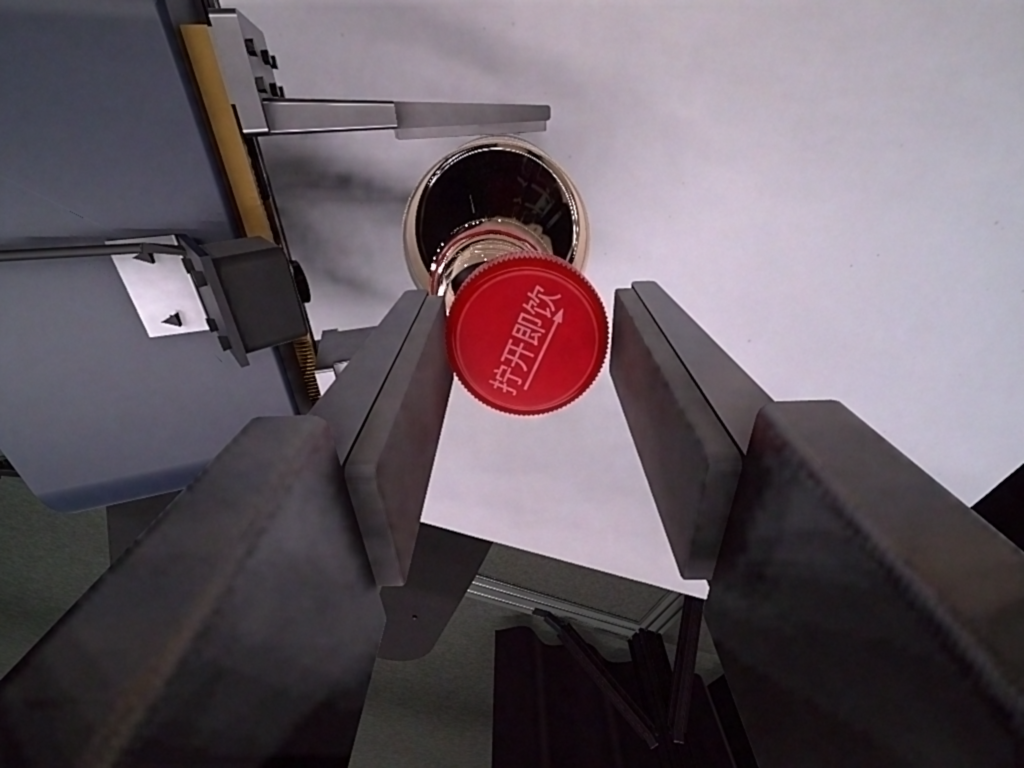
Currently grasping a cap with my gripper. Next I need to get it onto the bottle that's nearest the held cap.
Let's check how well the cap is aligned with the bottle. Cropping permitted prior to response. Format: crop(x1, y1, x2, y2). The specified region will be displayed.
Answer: crop(390, 150, 750, 510)
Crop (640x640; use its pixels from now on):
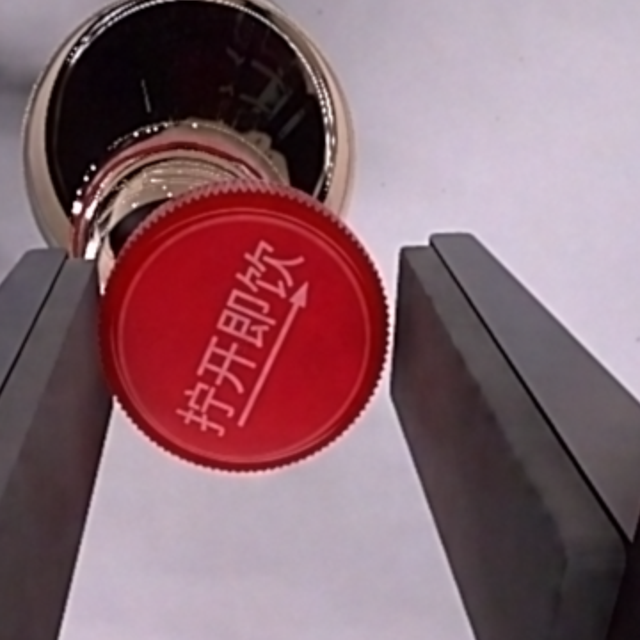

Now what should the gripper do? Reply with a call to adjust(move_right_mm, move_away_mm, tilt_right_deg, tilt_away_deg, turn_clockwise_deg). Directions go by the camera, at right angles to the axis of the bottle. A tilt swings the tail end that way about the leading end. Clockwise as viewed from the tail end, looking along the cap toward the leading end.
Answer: adjust(-7.3, 0.8, 1, 10, 0)

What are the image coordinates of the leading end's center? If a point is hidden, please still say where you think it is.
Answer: (241, 315)

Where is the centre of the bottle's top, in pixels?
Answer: (180, 284)

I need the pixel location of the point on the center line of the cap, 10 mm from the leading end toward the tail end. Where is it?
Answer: (243, 337)

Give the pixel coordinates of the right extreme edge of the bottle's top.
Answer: (280, 284)

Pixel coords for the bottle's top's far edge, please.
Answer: (181, 374)

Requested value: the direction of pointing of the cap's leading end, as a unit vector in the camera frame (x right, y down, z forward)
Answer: [0.01, -0.34, 0.94]

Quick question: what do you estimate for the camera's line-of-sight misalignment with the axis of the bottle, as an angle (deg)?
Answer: 21°

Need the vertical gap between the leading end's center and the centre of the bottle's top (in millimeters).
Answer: 11.7 mm

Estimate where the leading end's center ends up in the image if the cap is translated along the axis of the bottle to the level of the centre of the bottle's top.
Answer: (238, 278)

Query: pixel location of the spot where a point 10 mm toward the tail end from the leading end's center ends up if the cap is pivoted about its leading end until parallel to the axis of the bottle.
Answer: (245, 353)
